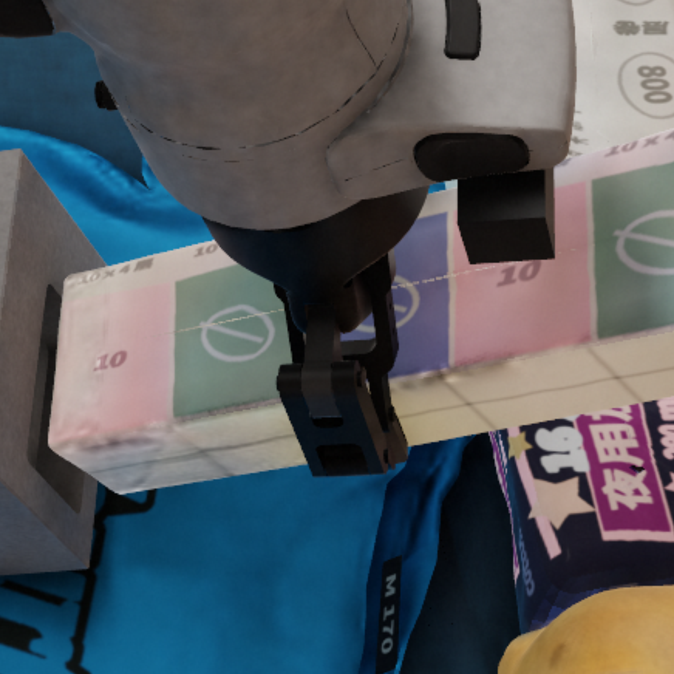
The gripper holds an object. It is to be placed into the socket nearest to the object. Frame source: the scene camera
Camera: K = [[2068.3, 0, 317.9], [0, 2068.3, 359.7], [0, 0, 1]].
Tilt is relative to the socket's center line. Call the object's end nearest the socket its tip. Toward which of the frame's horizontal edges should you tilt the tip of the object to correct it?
Toward the top edge
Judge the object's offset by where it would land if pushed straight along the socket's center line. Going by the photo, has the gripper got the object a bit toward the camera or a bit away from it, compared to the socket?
A bit away from the camera, 5.3 mm.
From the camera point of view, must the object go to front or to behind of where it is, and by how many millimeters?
To front, 5.3 mm
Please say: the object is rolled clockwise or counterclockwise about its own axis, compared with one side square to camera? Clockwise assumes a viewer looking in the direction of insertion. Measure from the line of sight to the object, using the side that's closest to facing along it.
Clockwise
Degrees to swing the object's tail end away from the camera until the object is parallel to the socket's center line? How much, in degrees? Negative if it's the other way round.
12
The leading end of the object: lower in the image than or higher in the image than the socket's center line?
Higher
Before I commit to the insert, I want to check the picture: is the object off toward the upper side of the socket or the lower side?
It's off toward the upper side in the picture.
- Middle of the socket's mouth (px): (63,399)
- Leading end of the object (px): (88,386)
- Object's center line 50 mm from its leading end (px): (197,362)
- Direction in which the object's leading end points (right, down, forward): [-0.87, 0.18, 0.46]
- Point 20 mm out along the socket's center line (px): (112,394)
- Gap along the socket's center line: 8.3 mm
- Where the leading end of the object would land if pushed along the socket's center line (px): (68,388)
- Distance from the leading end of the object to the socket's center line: 6.6 mm
